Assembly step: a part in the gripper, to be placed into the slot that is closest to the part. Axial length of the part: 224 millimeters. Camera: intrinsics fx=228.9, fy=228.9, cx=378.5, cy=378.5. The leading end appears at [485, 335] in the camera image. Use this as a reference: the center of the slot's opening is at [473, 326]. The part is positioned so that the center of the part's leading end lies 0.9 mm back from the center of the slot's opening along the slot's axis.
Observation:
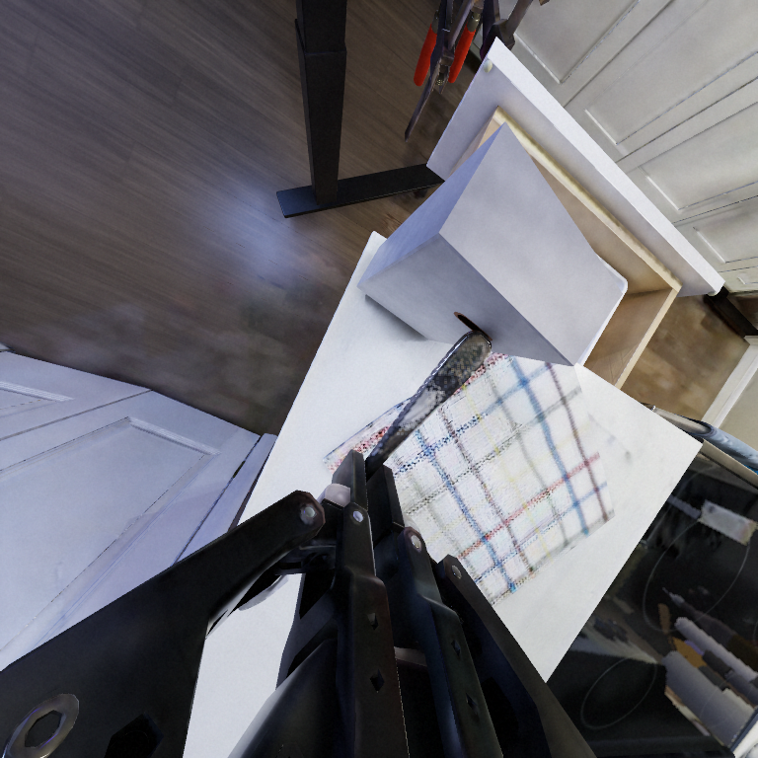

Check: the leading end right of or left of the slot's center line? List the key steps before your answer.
Leading end at [485, 335], slot at [473, 326]
Gap along the axis ≈ 0.9 mm
Pushed straight in, it lands at [486, 334]
Its miss has a component of 15.6 px right
Scale that way ≈ 2.15 px/mm
Offset = 15.6 / 2.15 = 7.3 mm
=> right
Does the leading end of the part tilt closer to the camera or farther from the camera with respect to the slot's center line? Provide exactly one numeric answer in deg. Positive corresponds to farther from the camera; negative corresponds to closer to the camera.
-4
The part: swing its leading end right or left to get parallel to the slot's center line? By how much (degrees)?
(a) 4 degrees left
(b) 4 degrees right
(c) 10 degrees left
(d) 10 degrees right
c
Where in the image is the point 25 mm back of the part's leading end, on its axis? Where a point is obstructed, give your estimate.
[450, 375]
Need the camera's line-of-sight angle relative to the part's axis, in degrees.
77
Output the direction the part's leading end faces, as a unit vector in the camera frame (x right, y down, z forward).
[0.63, -0.76, -0.18]
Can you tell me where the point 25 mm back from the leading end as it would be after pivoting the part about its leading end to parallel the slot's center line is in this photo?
[457, 380]
